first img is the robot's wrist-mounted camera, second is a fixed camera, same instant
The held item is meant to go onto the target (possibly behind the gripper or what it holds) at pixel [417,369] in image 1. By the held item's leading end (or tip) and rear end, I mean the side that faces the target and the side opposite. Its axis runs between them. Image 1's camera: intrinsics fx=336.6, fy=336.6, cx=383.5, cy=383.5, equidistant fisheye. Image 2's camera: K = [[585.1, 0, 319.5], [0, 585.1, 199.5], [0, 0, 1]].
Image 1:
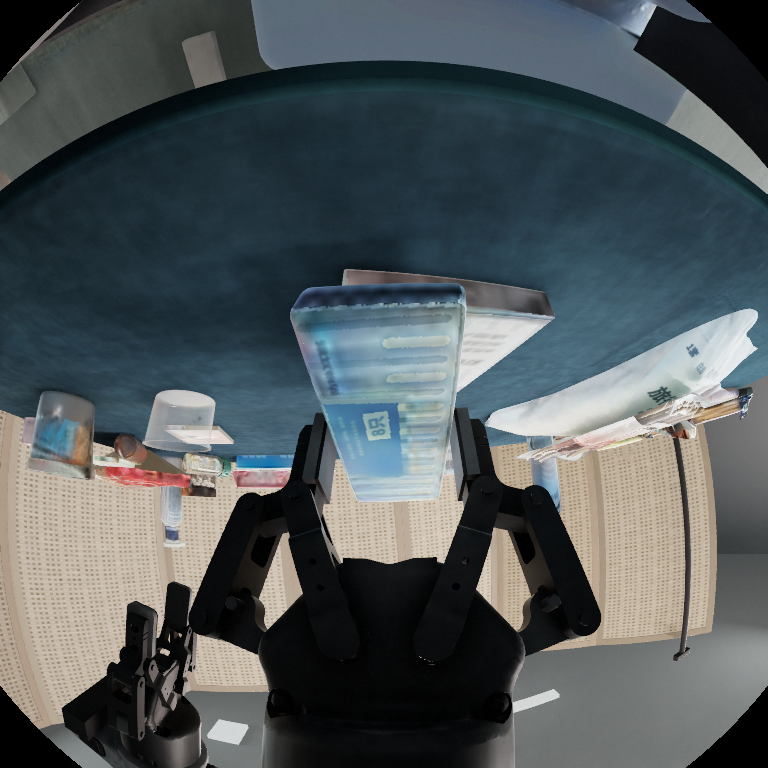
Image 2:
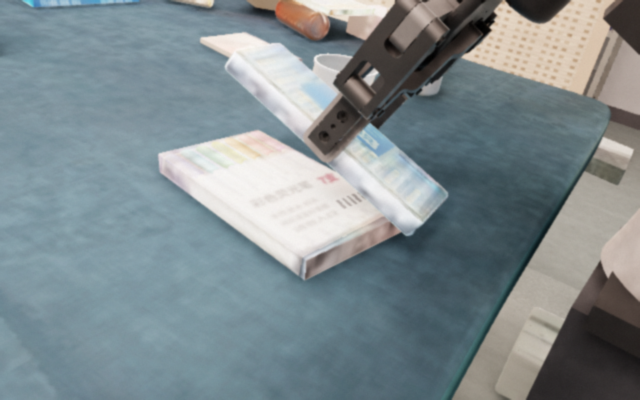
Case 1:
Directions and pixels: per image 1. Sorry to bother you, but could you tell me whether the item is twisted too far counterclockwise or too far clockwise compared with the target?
Counterclockwise
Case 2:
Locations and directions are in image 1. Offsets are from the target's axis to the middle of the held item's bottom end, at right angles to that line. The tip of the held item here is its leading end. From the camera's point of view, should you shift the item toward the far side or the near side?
The far side
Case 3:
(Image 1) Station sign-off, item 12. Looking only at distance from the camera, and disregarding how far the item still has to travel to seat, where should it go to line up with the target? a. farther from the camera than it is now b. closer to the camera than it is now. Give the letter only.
a
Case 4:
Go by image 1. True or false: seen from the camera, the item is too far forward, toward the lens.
True
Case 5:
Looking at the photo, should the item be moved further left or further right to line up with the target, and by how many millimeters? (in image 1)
Further right, 14.7 mm
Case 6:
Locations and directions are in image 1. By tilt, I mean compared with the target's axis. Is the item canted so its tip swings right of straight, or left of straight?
Right
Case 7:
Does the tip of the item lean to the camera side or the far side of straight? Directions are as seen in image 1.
It leans to the far side, by 24°.
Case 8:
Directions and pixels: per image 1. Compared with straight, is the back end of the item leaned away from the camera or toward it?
Toward the camera
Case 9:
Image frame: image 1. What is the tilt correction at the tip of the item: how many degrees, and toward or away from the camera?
24° toward the camera
